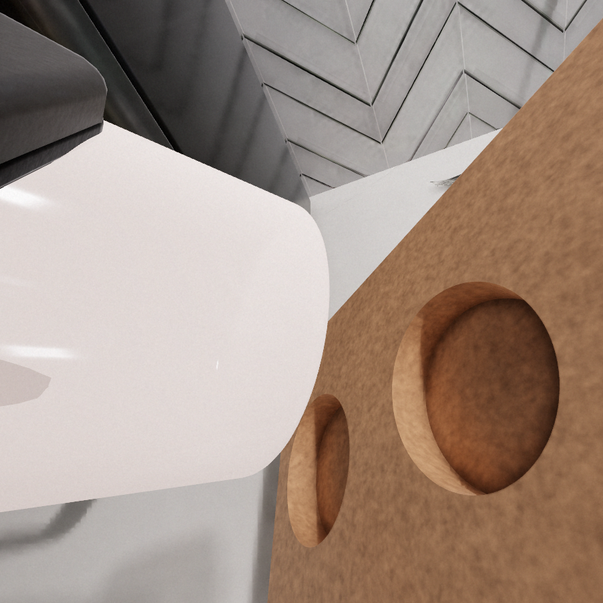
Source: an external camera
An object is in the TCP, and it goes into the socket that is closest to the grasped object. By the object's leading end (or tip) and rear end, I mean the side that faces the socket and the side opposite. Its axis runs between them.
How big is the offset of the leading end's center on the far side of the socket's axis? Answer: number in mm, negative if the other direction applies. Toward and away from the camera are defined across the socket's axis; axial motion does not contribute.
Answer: -1
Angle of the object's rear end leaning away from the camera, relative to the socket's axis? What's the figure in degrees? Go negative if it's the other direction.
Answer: -7
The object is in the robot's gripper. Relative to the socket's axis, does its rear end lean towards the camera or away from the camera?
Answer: Towards
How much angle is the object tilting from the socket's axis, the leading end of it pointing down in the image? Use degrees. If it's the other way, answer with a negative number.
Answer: -7
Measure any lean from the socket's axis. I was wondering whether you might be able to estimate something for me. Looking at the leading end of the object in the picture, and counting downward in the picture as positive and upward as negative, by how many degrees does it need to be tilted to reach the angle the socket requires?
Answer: +7°
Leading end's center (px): (269, 328)
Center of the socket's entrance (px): (454, 374)
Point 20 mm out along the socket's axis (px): (386, 352)
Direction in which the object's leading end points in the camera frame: [0.82, 0.24, 0.51]
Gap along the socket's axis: 46 mm
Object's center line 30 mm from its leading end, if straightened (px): (71, 267)
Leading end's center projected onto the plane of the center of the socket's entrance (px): (454, 384)
